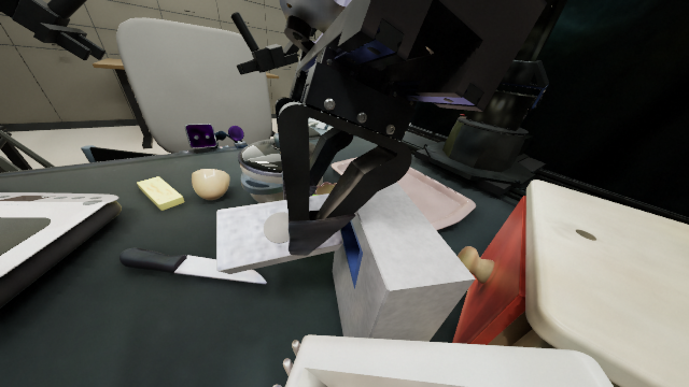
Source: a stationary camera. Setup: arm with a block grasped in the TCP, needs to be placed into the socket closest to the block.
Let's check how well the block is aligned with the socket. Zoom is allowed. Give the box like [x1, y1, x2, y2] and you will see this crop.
[190, 110, 380, 300]
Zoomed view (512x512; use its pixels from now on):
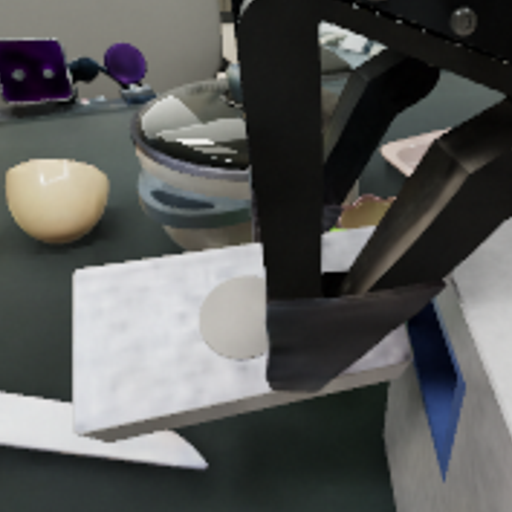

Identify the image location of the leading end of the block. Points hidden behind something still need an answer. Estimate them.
[391, 301]

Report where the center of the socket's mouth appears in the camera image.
[427, 347]

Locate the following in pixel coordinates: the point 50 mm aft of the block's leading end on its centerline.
[189, 339]

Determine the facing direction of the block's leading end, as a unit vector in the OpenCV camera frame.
[0.95, -0.14, 0.27]

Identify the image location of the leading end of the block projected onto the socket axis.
[402, 348]

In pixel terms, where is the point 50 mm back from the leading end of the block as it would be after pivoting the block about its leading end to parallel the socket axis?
[188, 312]

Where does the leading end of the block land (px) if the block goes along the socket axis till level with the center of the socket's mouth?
[414, 300]

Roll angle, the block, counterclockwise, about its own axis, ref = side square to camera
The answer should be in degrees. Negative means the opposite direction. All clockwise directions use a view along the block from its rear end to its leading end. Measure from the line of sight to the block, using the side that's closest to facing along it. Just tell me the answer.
16.1

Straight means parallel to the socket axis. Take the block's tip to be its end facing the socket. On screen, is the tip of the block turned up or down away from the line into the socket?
up

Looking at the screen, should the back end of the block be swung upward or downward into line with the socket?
upward

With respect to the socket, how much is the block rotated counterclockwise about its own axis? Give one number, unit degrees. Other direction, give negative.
-31.0

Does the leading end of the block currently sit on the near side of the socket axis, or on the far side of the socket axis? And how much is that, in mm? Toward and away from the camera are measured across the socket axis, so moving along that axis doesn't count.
Hard to tell from this view: somewhere between 5 mm to the far side and 18 mm to the far side. I'd look again from closer, or from another side.

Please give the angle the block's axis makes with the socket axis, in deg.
7.5°

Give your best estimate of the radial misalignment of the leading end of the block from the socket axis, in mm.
17 mm
